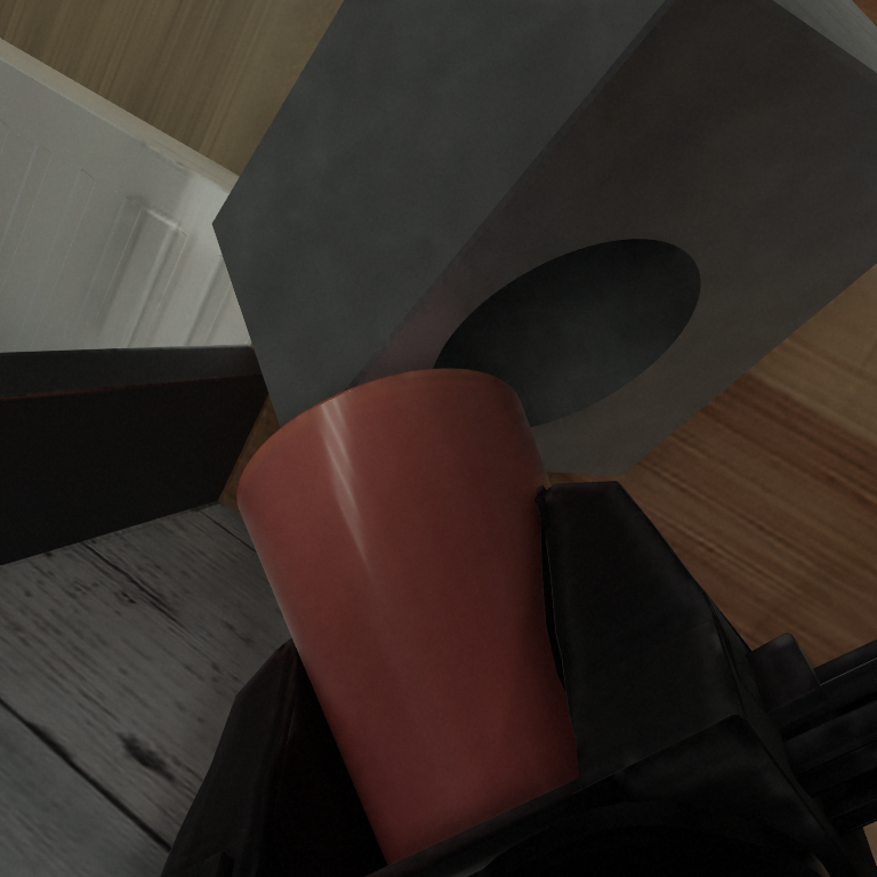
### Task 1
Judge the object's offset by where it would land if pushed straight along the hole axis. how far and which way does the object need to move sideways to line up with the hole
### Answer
32.2 mm right
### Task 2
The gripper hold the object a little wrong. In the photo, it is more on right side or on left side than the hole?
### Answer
Left side
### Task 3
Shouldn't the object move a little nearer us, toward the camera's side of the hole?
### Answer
No
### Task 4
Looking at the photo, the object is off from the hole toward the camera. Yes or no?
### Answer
Yes
